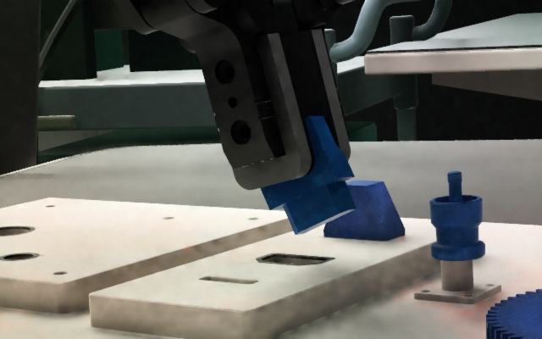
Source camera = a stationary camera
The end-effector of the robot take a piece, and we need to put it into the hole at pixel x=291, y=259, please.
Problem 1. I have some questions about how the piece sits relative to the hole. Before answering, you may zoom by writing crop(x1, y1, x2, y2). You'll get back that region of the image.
crop(180, 79, 440, 339)
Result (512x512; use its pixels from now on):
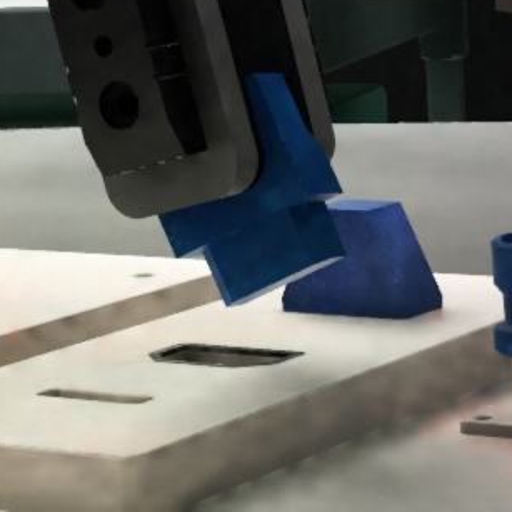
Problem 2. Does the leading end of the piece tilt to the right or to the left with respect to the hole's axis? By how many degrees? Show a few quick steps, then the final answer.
Leading end at x=283, y=283
10 mm back along its center line: x=254, y=215
If it were straight, that would be at x=279, y=209
The difference has a component of 25.9 px to the left
At about 7.44 px/mm, that's 25.9 / 7.44 = 3.5 mm
Its rear end leans asin(3.5 / 10) = 20° that way, so its leading end points to the right
So: right, 20 degrees
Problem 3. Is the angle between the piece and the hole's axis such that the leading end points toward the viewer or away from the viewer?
toward
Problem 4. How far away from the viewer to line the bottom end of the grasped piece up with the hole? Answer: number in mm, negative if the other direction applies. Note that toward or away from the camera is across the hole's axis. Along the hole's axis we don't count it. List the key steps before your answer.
Leading end at x=283, y=283, hole at x=219, y=355
Gap along the axis ≈ 11.4 mm
Pushed straight in, it lands at x=287, y=365
Its miss has a component of 13.4 px toward the viewer
Scale that way ≈ 1.43 px/mm
Offset = 13.4 / 1.43 = 9.4 mm
So: +9.4
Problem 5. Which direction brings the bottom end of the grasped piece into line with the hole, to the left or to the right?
left
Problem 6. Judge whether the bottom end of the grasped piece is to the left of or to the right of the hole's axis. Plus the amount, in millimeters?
right, 9.3 mm
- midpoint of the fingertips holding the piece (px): x=215, y=140
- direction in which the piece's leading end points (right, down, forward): [0.39, 0.91, -0.13]
